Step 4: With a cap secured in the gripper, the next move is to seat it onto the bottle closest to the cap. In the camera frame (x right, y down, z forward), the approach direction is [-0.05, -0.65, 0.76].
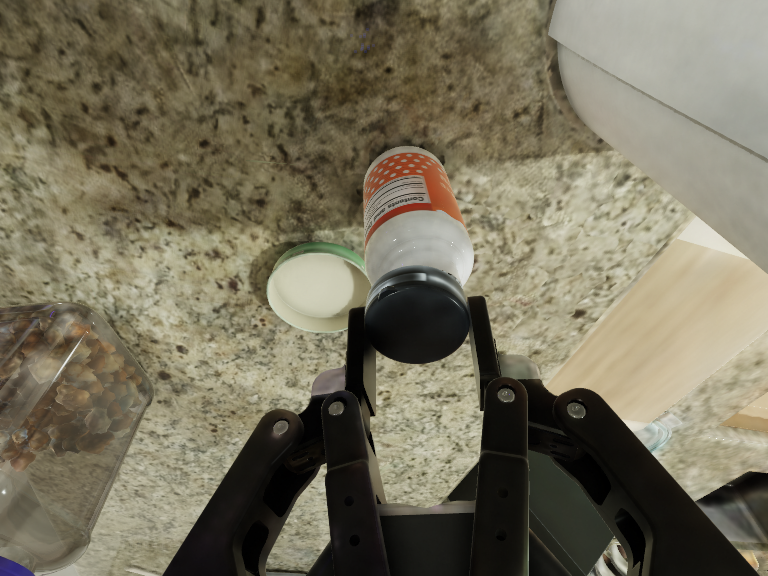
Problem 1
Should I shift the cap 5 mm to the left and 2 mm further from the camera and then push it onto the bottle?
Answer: No. That move goes the wrong way. Tilt the cap's tail end 4° to the right and 5° further from the camera, pivoting on its leading end. Move the cap 5 mm to the right and 2 mm further from the camera. Then push it straight on.

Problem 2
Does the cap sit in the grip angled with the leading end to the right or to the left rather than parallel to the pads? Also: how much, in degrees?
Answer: 0°
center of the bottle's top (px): (425, 298)
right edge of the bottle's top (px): (463, 292)
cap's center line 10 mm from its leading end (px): (416, 322)
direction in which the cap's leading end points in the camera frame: [0.04, -0.60, 0.80]
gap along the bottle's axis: 6 mm
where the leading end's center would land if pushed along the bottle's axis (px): (414, 296)
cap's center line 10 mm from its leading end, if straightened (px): (418, 323)
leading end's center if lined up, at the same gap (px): (427, 308)
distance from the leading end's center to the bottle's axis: 5 mm
